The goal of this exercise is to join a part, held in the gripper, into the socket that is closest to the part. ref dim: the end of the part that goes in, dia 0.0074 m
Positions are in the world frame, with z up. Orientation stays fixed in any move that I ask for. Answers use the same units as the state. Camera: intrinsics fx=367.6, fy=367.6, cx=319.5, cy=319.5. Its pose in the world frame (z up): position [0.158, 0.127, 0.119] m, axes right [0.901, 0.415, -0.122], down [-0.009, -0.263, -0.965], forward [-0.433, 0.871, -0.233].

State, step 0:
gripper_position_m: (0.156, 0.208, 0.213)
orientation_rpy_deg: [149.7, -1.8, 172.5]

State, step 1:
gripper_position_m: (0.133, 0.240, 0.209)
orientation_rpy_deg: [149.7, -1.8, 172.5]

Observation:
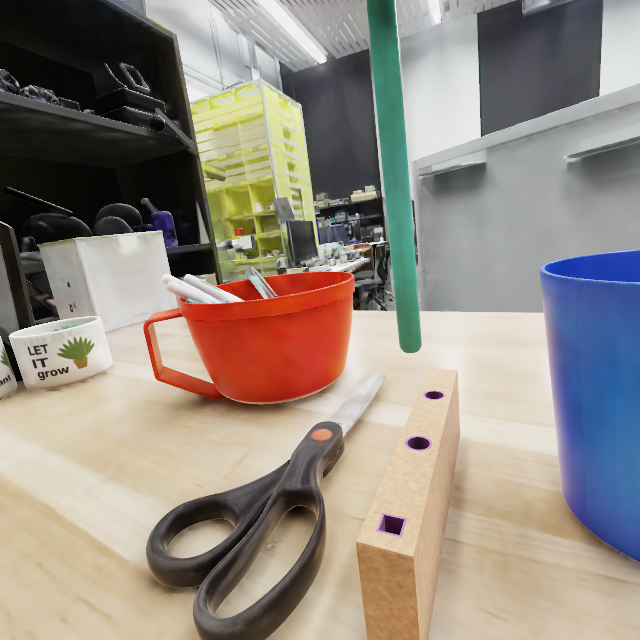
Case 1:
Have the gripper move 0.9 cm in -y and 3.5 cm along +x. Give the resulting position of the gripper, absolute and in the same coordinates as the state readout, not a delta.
(0.168, 0.231, 0.209)
